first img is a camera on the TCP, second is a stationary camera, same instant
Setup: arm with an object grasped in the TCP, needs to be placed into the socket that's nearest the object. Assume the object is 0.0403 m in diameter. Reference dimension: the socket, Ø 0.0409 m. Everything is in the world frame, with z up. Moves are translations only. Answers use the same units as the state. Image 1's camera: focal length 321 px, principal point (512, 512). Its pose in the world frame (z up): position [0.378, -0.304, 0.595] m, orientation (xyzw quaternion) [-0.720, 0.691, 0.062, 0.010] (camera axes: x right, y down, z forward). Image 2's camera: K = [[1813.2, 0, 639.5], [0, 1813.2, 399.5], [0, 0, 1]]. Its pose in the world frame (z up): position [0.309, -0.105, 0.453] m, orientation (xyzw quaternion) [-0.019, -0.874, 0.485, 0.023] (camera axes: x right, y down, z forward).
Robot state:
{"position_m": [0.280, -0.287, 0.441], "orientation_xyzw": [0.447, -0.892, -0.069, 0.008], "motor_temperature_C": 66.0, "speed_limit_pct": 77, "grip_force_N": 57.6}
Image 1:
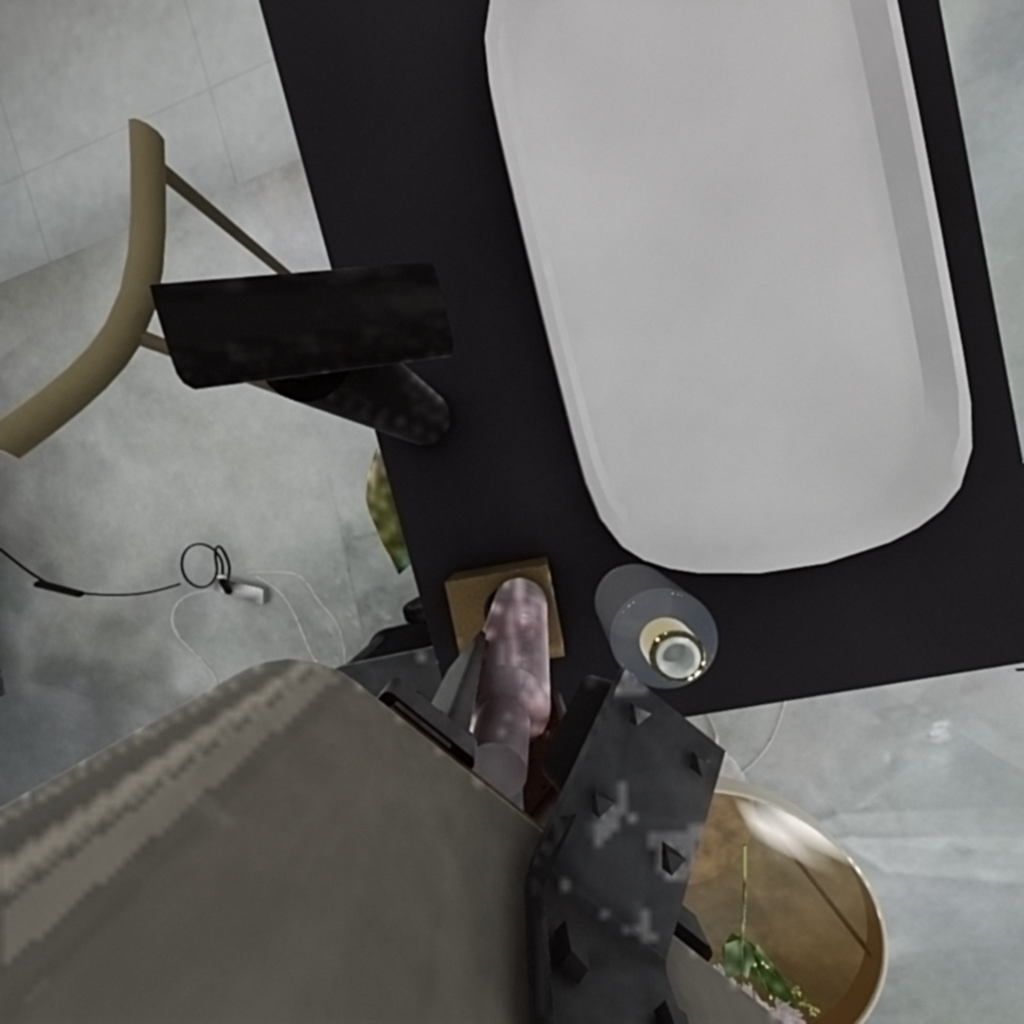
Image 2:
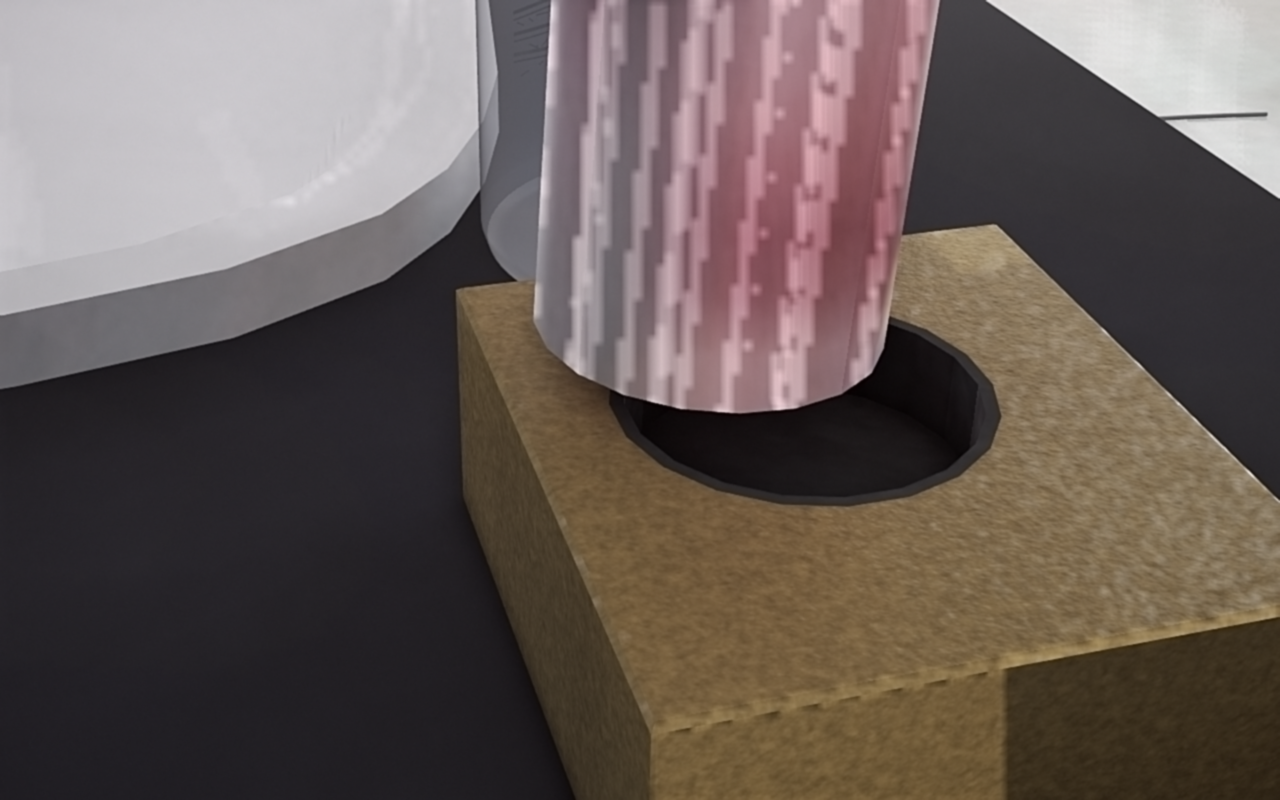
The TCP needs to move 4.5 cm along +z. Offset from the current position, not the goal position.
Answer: [0.000, 0.000, 0.045]

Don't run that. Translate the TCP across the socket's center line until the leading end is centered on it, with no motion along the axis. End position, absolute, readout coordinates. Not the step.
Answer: [0.269, -0.280, 0.441]

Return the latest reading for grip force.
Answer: 57.6 N
